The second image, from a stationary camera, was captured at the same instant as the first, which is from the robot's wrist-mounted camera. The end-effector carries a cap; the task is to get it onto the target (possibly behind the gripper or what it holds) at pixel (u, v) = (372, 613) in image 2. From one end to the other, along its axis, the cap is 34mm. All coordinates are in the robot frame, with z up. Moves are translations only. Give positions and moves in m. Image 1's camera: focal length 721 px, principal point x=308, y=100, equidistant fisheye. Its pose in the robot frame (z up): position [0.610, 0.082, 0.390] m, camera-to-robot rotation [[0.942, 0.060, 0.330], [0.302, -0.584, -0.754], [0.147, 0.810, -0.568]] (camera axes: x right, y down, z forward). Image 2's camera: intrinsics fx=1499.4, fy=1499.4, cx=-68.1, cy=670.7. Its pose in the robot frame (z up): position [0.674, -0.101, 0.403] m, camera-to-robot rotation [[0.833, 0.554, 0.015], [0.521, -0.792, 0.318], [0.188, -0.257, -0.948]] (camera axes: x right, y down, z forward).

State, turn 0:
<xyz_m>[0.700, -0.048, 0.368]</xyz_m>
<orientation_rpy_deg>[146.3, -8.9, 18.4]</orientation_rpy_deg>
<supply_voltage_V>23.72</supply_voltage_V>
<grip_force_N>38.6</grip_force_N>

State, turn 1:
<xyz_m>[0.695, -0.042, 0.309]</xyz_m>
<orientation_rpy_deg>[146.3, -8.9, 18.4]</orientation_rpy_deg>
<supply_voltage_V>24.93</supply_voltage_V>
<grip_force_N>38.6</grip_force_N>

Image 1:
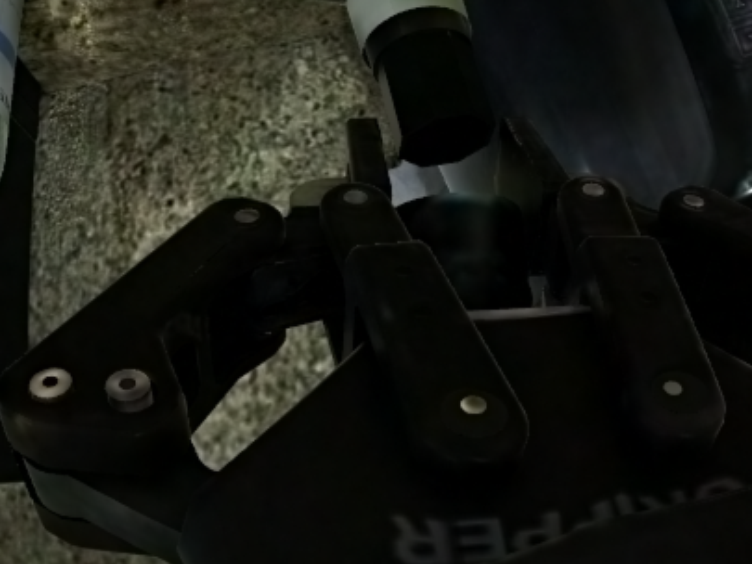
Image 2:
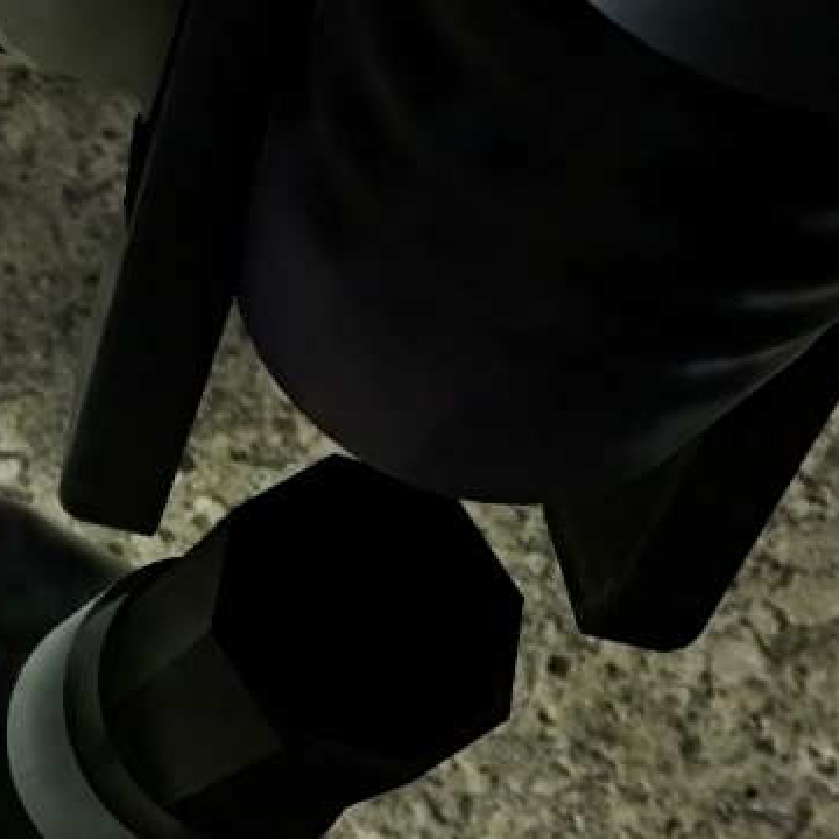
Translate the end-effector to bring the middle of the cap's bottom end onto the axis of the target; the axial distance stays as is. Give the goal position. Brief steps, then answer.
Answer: Now at [0.695, -0.042, 0.309]
Move by [0.011, -0.008, 0.000]
x: 0.695 + 0.011 = 0.706
y: -0.042 - 0.008 = -0.050
z: 0.309 + 0.000 = 0.309
Final answer: [0.706, -0.050, 0.309]
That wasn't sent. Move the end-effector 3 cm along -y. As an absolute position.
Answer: [0.695, -0.072, 0.309]
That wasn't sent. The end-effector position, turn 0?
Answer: [0.700, -0.048, 0.368]
